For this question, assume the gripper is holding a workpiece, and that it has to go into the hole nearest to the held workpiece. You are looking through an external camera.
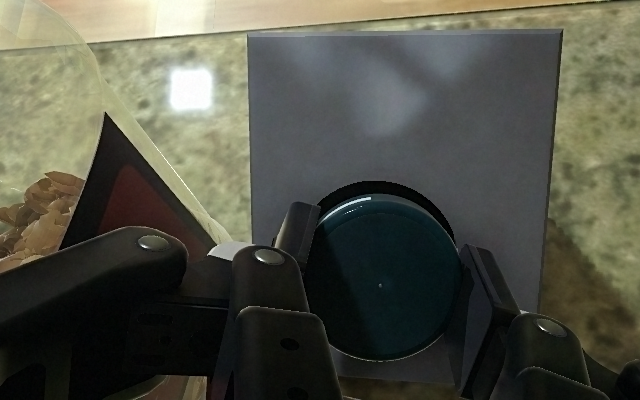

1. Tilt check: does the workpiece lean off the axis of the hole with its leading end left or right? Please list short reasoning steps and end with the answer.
Leading end at (376, 268)
10 mm back along its center line: (379, 279)
If it were straight, that would be at (374, 281)
The difference has a component of 4.3 px right
At about 4.06 px/mm, that's 4.3 / 4.06 = 1.1 mm
Its rear end leans asin(1.1 / 10) = 6° that way, so its leading end points left
So: left
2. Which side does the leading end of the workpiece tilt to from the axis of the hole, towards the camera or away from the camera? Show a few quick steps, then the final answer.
Leading end at (376, 268)
10 mm back along its center line: (379, 279)
If it were straight, that would be at (374, 281)
The difference has a component of 2.1 px towards the camera
At about 3.83 px/mm, that's 2.1 / 3.83 = 0.5 mm
Its rear end leans asin(0.5 / 10) = 3° that way, so its leading end points away from the camera
So: away
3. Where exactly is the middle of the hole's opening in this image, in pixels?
(375, 260)
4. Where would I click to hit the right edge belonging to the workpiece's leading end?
(452, 279)
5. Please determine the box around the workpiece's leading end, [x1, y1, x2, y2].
[300, 193, 453, 340]
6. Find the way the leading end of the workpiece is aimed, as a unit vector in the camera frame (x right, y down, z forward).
[0.04, -0.16, 0.99]
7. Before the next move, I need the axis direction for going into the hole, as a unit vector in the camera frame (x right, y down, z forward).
[0.15, -0.20, 0.97]
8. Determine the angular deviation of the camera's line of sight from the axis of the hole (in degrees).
18
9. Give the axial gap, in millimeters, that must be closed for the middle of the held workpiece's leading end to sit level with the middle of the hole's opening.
5.1 mm
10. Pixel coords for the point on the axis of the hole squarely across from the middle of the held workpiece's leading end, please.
(374, 266)
